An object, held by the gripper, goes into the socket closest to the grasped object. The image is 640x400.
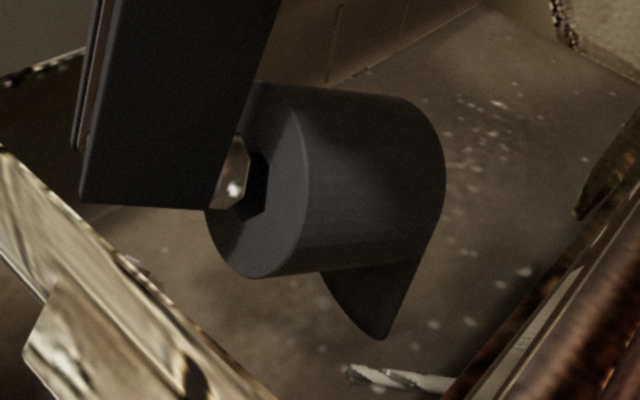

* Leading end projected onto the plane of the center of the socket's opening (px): (240, 171)
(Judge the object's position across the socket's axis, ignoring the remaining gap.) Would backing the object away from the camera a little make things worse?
Yes
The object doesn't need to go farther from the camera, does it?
No, it doesn't.
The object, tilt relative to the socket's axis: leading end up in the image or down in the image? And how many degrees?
Down, 6°
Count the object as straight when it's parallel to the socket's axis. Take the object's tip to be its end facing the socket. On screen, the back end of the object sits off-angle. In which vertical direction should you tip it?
Down
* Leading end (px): (235, 171)
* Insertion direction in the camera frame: [0.78, -0.02, 0.62]
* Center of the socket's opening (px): (246, 180)
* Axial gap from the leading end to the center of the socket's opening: 1.3 mm
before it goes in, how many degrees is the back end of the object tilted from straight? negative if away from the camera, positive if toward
-7°
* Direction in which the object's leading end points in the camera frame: [0.85, 0.09, 0.52]
